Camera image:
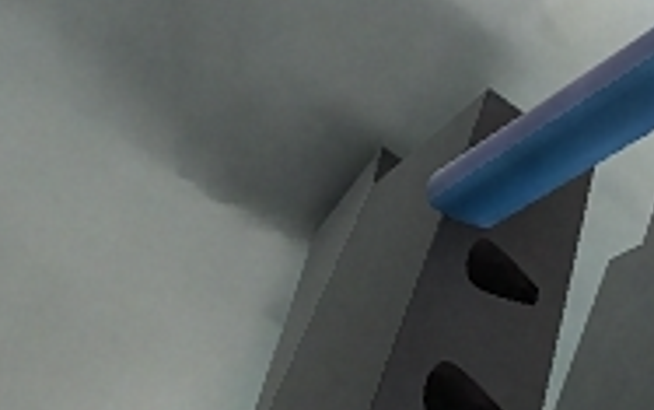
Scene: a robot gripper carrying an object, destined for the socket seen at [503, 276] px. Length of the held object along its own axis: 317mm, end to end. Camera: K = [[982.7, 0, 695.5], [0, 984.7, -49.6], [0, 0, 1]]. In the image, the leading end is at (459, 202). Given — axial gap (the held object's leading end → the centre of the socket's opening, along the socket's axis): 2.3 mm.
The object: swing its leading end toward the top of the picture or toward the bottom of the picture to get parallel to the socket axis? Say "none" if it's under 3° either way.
Down

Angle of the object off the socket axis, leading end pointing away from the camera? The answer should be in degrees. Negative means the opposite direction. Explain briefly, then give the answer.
Leading end at (459, 202)
30 mm back along its center line: (569, 133)
If it were straight, that would be at (573, 113)
The difference has a component of 13.1 px nearer to the camera
At about 4.03 px/mm, that's 13.1 / 4.03 = 3.3 mm
Its rear end leans asin(3.3 / 30) = 6° that way, so its leading end points further from the camera
Final answer: 6

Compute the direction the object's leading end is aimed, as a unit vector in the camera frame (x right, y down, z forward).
[-0.69, 0.49, 0.54]

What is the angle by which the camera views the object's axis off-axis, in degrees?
39°

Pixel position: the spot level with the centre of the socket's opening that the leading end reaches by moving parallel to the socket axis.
(451, 208)
